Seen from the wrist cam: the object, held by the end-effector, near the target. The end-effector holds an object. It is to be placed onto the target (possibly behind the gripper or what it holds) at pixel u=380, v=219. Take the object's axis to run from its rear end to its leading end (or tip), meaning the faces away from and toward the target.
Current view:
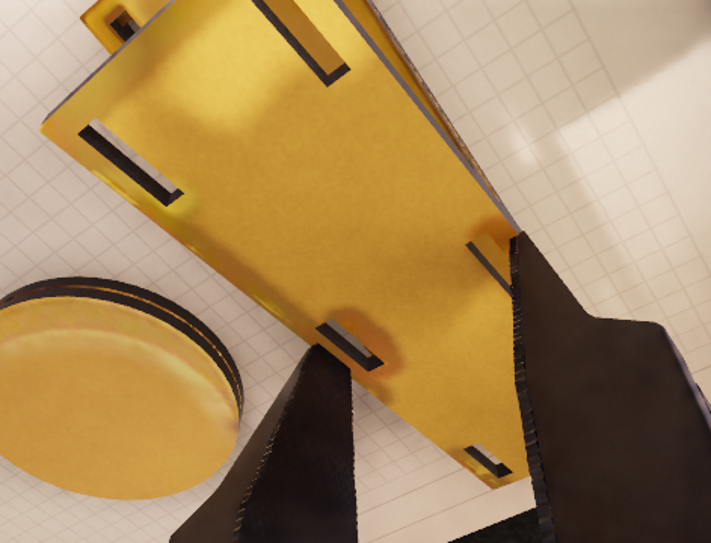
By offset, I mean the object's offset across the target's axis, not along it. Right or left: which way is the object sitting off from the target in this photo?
right

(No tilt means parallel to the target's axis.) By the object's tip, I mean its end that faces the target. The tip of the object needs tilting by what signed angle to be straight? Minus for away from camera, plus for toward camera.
-10.3°

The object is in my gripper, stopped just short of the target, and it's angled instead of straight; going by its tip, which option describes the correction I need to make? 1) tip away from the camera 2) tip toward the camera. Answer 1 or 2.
1

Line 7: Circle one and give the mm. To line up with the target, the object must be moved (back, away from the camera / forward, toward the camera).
Forward, toward the camera, 4 mm

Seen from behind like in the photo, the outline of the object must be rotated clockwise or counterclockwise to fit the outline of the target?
clockwise

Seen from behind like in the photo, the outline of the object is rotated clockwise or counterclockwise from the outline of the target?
counterclockwise
